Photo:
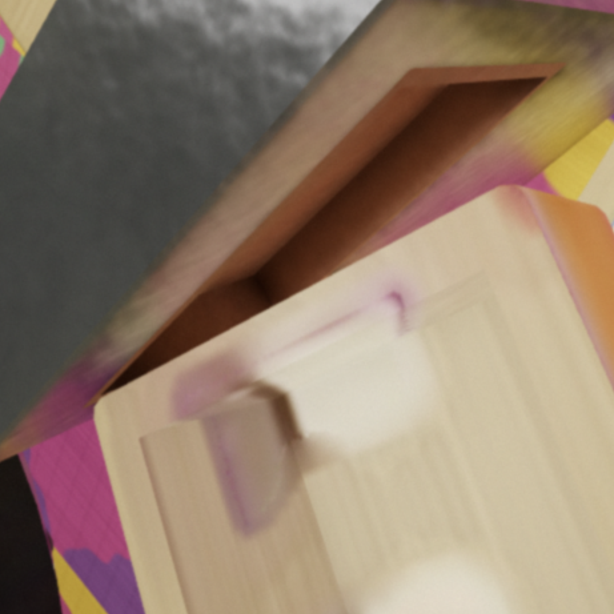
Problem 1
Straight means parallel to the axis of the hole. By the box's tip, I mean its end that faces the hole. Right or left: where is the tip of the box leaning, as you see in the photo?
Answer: right
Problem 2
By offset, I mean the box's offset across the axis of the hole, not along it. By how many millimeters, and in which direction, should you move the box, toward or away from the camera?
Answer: 3.4 mm away from the camera
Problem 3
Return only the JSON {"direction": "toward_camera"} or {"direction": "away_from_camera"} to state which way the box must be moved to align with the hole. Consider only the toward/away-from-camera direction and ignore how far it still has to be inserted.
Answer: {"direction": "away_from_camera"}
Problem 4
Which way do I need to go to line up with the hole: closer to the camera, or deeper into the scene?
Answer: Deeper into the scene.
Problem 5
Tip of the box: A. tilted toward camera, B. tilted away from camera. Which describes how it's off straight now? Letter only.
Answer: B
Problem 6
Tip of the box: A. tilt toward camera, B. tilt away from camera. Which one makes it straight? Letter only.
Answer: A
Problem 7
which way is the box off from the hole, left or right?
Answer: left
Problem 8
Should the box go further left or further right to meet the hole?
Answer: right
